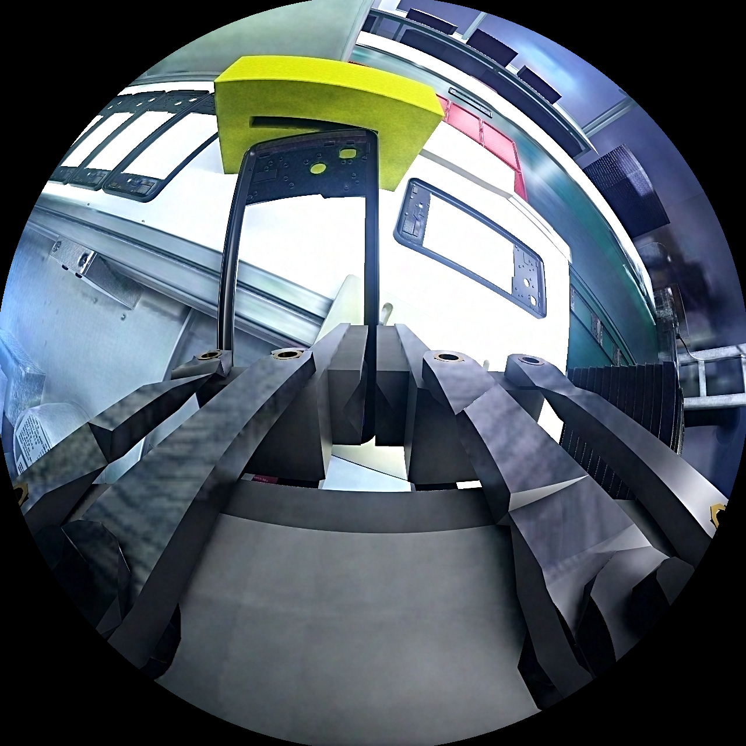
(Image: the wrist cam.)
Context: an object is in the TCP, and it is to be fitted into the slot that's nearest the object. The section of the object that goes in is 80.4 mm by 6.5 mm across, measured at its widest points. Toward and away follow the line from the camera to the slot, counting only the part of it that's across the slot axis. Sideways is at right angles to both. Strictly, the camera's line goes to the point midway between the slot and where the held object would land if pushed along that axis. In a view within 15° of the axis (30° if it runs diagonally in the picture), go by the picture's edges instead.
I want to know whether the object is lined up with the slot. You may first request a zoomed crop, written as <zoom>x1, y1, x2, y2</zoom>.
<zoom>140, 80, 460, 400</zoom>
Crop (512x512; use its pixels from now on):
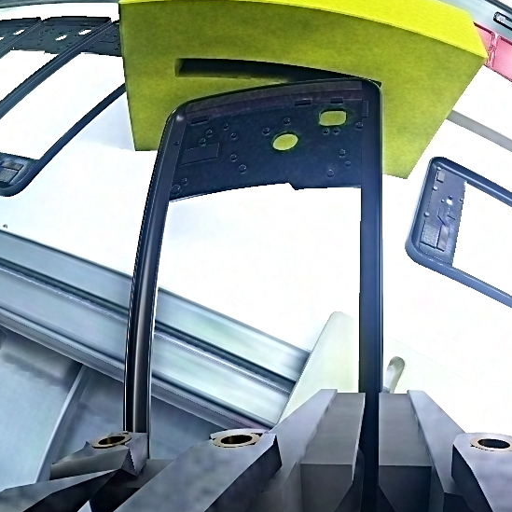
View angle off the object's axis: 43°
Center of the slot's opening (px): [277, 72]
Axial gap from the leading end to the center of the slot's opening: 16.7 mm
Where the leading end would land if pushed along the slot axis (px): [277, 69]
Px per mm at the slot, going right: 2.5
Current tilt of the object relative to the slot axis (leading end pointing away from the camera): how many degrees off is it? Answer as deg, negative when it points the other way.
-10
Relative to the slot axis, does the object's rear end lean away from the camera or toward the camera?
Away
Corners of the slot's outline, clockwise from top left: [174, 58], [382, 82], [374, 99], [174, 77]
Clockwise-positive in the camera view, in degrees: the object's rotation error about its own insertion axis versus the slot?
-19°
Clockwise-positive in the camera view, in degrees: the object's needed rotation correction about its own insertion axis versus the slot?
19°
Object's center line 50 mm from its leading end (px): [256, 189]
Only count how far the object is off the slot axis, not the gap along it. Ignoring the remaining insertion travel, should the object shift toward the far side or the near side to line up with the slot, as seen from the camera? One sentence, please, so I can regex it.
It should shift toward the far side.
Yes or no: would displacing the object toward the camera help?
No
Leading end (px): [272, 89]
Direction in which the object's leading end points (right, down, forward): [0.00, -1.00, -0.08]
